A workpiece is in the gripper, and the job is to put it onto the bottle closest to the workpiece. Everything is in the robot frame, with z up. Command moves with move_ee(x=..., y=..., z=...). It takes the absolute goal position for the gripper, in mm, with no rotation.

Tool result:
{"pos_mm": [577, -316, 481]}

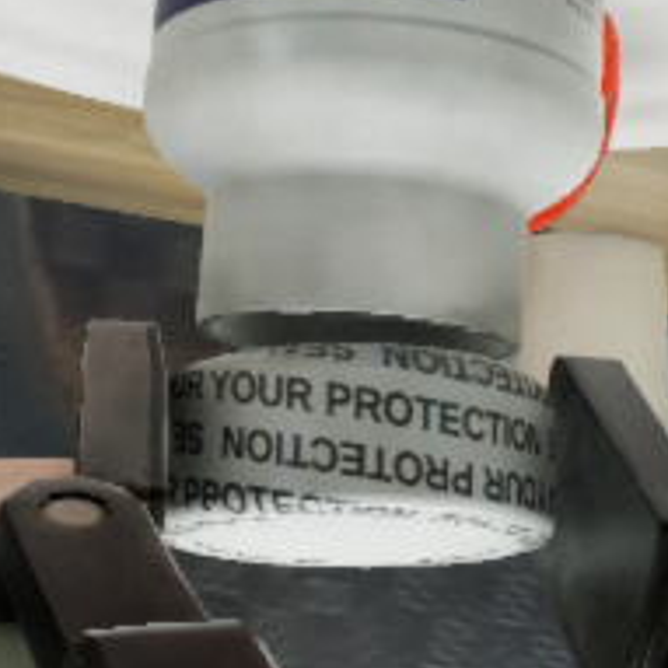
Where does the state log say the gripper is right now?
[577, -316, 481]
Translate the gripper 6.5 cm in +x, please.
move_ee(x=642, y=-316, z=481)
